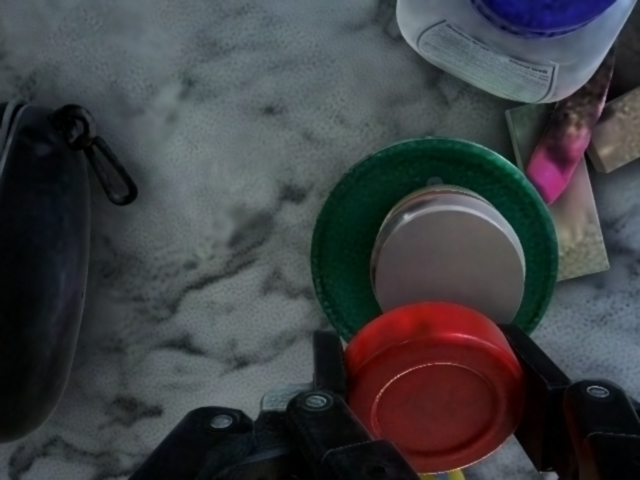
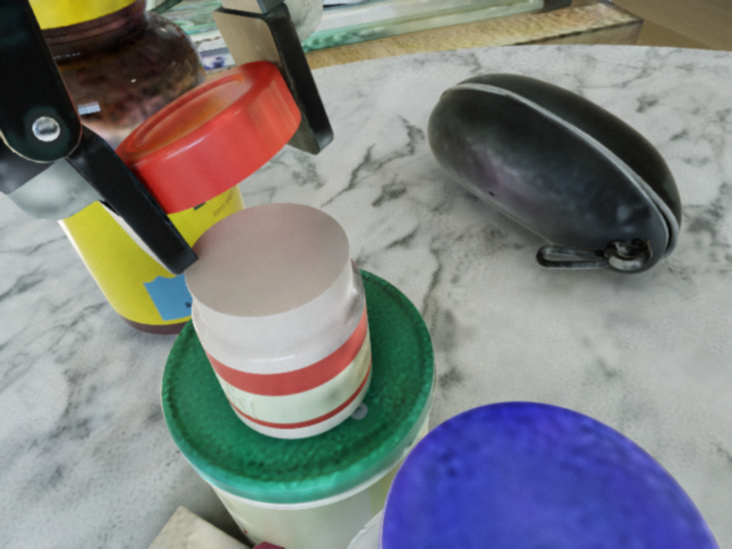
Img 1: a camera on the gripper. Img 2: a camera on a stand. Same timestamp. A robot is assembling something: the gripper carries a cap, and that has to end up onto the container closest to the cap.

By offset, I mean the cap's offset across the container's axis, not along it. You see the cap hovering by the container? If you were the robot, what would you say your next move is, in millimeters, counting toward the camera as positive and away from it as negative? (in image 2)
+20.4 mm

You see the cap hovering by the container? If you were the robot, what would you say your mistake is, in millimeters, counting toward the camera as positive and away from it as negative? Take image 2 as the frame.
-20.4 mm

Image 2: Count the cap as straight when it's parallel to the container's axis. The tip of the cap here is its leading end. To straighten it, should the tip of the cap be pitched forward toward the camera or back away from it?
The tip should be pitched back away from the camera.

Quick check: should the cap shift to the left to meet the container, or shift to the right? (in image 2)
It should shift to the right.

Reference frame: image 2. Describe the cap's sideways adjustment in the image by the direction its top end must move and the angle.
Right, 18°

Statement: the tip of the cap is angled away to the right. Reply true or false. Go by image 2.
true
